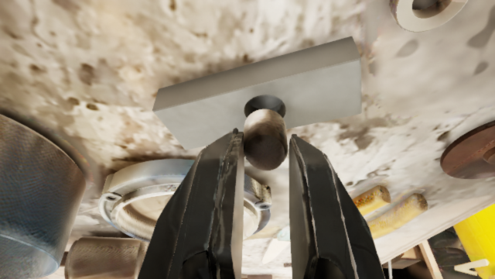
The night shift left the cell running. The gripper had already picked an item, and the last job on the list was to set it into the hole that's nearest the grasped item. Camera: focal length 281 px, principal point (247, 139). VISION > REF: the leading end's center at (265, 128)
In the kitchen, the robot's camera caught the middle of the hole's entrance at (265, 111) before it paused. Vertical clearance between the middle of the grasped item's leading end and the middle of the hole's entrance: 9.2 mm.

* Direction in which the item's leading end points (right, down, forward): [0.07, -0.54, 0.84]
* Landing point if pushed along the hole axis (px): (264, 111)
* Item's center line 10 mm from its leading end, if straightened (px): (266, 148)
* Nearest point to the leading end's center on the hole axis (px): (266, 128)

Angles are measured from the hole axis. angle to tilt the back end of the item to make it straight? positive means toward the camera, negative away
-19°

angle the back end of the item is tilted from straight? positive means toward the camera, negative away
+19°

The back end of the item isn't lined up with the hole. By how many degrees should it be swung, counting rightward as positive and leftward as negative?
+3°

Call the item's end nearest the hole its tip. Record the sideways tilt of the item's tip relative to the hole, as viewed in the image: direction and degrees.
Right, 3°
